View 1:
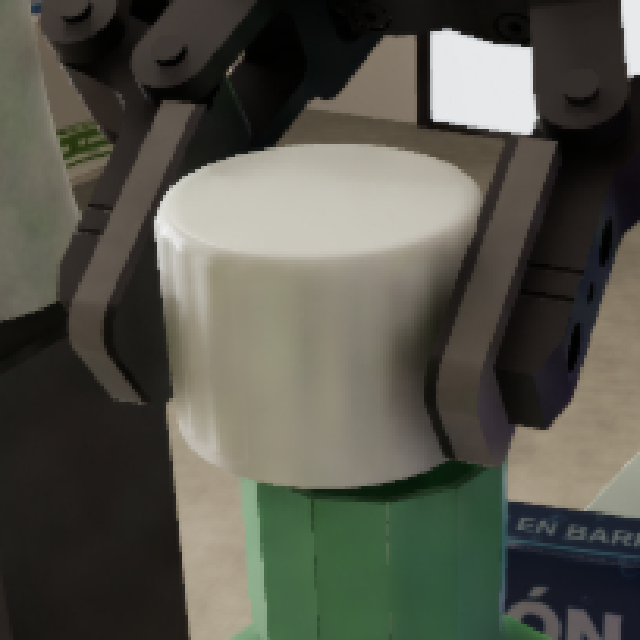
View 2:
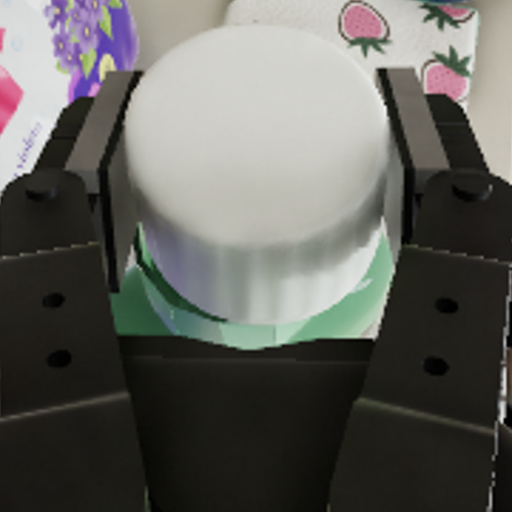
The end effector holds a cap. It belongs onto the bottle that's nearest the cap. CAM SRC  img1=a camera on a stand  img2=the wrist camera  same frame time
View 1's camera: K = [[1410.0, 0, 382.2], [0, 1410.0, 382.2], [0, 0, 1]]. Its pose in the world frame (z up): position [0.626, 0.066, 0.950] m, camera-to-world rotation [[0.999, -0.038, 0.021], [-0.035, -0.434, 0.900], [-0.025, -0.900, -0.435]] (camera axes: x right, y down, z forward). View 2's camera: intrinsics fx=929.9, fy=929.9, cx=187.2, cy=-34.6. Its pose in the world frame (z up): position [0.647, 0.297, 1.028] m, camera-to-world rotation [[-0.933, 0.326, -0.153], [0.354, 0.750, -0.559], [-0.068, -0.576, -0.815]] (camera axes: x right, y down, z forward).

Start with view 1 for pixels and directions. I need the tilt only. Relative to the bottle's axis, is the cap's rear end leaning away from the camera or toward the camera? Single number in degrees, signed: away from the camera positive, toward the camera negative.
-4
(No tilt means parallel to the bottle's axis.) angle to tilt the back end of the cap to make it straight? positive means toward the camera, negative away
-4°
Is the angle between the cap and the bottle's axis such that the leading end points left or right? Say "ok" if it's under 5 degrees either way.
ok
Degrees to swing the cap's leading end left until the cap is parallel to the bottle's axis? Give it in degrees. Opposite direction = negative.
0
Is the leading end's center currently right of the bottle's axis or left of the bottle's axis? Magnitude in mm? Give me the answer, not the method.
left, 6 mm
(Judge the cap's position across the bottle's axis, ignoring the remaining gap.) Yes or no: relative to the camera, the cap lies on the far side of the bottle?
Yes
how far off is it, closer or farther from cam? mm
farther, 2 mm
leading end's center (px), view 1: (332, 408)
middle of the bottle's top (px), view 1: (374, 434)
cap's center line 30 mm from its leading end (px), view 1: (321, 207)
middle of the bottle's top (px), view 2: (228, 218)
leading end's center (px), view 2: (260, 212)
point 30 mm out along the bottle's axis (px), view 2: (222, 152)
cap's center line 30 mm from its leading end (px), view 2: (256, 132)
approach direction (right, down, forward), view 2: [0.07, 0.58, 0.81]
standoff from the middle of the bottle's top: 3 mm
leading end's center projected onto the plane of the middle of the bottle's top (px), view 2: (260, 218)
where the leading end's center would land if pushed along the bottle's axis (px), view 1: (333, 428)
